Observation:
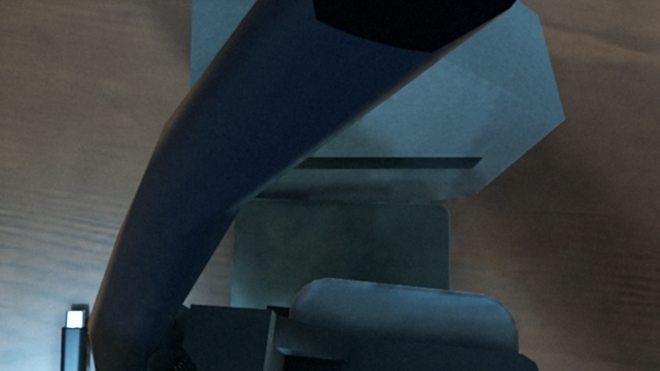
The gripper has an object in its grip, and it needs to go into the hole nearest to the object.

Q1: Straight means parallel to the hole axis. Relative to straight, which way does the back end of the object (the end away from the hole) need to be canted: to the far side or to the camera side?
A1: Camera side
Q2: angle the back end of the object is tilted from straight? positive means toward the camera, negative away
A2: -11.5°
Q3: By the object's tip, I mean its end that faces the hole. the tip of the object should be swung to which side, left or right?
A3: left
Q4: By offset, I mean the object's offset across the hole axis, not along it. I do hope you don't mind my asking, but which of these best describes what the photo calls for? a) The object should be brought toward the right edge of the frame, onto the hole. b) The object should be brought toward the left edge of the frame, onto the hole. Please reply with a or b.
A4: a
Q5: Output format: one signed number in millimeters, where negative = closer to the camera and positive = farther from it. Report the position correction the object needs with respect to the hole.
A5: -23.2
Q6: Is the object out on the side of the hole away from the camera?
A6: Yes
